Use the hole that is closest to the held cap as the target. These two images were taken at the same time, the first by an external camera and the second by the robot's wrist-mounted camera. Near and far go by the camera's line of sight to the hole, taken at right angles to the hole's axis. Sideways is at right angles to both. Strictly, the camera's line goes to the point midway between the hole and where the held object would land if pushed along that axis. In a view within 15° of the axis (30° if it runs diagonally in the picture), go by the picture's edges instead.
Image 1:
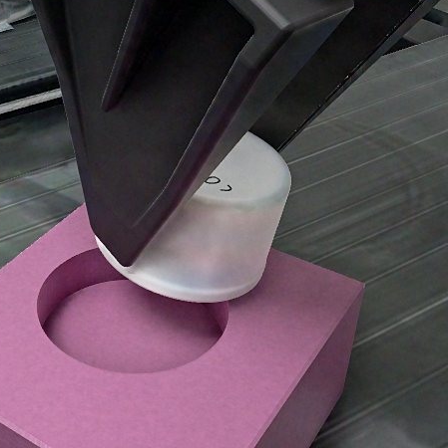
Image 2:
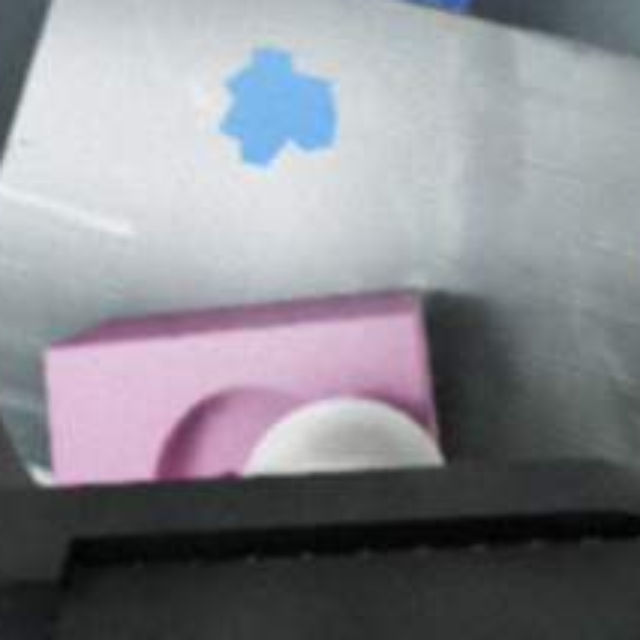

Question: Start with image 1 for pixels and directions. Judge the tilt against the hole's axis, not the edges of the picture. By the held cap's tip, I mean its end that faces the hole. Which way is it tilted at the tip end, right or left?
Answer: left
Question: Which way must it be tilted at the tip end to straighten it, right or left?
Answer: right
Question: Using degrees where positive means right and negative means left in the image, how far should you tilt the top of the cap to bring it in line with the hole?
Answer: -11°
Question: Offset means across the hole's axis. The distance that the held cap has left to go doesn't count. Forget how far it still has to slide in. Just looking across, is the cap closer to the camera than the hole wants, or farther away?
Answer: farther away
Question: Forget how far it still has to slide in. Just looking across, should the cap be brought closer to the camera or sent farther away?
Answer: closer
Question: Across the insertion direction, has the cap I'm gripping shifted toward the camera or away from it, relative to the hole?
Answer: It has shifted away from the camera.
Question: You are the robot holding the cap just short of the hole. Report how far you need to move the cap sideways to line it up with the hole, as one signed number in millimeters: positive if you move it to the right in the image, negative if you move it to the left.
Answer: -10.2 mm
